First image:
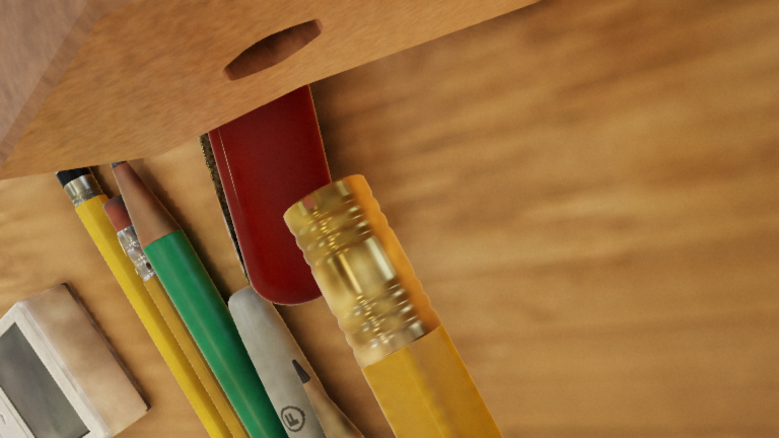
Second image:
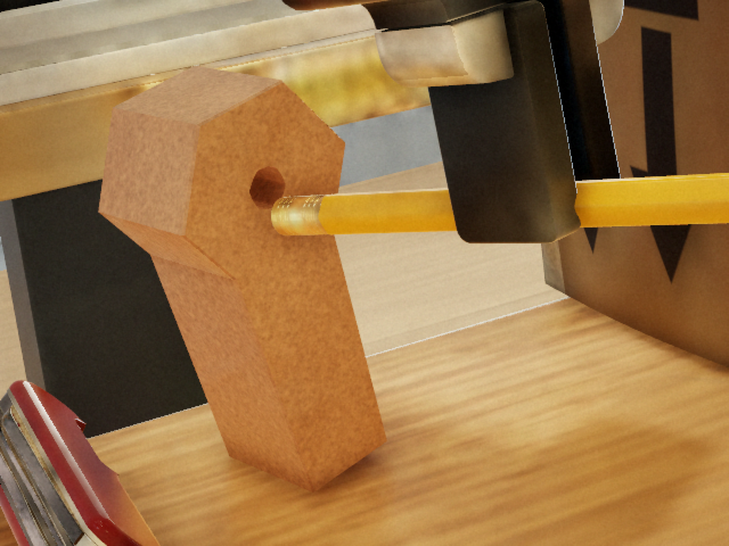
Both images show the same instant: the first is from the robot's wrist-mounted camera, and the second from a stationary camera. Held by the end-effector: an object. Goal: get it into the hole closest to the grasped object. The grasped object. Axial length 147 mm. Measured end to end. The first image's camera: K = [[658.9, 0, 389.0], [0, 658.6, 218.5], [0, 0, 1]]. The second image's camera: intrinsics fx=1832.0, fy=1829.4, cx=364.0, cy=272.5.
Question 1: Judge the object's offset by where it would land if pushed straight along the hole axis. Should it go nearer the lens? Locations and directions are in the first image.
Yes

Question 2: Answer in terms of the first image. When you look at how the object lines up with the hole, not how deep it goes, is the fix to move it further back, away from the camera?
No

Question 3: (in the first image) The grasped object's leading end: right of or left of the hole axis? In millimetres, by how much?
left, 2.1 mm

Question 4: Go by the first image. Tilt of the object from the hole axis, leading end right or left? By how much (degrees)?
right, 1 deg

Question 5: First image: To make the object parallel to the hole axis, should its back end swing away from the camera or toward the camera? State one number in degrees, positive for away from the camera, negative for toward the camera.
11

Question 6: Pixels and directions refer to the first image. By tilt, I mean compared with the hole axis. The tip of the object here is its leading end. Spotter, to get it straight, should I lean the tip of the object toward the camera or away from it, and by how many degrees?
Toward the camera, 11°
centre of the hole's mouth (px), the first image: [273, 51]
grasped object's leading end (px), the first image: [322, 196]
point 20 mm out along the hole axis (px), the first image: [405, 290]
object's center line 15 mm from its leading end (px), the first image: [411, 364]
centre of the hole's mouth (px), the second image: [267, 188]
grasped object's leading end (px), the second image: [285, 215]
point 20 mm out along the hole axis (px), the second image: [332, 203]
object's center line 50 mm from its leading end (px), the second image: [481, 207]
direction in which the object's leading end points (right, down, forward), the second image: [-0.69, 0.00, 0.73]
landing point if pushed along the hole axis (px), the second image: [250, 206]
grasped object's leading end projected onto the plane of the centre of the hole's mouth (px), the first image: [256, 76]
